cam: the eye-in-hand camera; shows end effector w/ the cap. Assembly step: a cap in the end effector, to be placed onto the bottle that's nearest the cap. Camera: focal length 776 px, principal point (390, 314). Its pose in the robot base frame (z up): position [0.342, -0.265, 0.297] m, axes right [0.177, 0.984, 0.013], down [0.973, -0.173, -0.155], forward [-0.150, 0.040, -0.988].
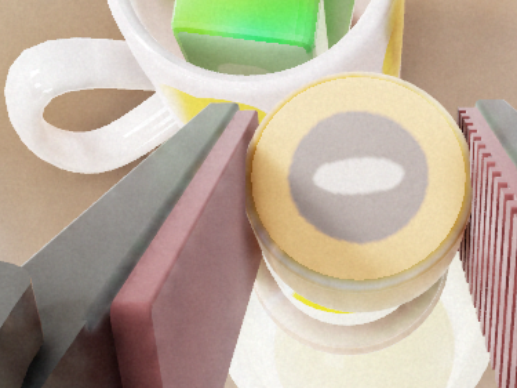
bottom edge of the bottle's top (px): (347, 347)
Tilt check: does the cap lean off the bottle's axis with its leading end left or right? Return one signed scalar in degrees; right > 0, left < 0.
-1
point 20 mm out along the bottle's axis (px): (342, 213)
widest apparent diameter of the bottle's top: 200 px
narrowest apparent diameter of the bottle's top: 191 px
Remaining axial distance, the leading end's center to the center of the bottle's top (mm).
Unclear when looking along the axis: roughly 6 to 20 mm. A side view would settle it.
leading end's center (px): (360, 209)
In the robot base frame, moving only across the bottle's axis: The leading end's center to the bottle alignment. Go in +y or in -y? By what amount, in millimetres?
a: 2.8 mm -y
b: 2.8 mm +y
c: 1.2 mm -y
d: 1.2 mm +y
a
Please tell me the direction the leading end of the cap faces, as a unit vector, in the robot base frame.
[0.04, -0.02, -1.00]
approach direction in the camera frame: [-0.01, 0.16, 0.99]
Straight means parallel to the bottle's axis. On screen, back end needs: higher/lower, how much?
Lower, 2°
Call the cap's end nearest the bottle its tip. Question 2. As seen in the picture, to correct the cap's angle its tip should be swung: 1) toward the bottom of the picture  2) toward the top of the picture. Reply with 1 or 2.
2
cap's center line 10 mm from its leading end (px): (359, 185)
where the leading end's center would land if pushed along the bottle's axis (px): (361, 228)
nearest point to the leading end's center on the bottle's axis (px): (344, 229)
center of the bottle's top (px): (347, 247)
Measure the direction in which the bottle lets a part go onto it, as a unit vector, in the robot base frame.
[0.00, 0.00, -1.00]
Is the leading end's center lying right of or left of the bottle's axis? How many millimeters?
right, 2.3 mm
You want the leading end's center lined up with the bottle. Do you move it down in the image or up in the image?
down
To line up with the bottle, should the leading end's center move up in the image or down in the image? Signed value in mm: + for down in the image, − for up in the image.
3.3
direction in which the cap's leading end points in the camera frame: [-0.03, 0.20, 0.98]
